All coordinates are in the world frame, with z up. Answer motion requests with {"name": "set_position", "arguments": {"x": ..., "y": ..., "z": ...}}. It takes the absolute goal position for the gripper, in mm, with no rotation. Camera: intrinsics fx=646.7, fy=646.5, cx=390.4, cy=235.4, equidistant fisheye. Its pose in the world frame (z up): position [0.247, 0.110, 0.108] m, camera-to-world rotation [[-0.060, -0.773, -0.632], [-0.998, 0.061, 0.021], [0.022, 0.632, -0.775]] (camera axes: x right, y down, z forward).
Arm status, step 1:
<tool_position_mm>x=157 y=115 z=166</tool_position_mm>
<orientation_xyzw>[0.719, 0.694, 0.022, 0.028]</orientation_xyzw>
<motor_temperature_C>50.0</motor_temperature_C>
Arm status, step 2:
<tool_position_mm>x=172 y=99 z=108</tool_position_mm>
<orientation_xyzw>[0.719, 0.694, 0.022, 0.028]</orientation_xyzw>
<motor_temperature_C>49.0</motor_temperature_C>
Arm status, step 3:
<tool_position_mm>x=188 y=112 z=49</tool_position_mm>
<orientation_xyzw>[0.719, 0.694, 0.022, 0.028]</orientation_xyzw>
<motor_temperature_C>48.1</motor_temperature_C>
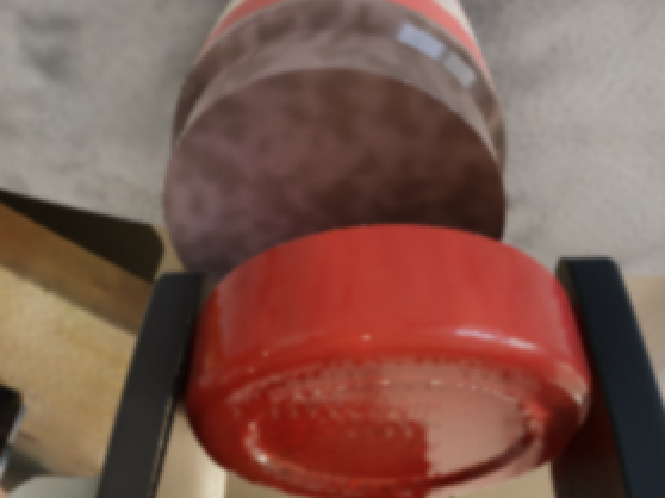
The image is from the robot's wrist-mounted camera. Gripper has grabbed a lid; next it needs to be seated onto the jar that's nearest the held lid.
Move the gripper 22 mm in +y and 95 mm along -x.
{"name": "set_position", "arguments": {"x": 93, "y": 134, "z": 49}}

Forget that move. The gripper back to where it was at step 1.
{"name": "set_position", "arguments": {"x": 157, "y": 115, "z": 166}}

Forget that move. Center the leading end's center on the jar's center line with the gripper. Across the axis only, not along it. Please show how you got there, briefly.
Now at x=188 y=112 z=49
Move by x=12 y=5 z=0
x: 188 + 12 = 200
y: 112 + 5 = 117
z: 49 + 0 = 49
Final answer: {"name": "set_position", "arguments": {"x": 200, "y": 117, "z": 49}}
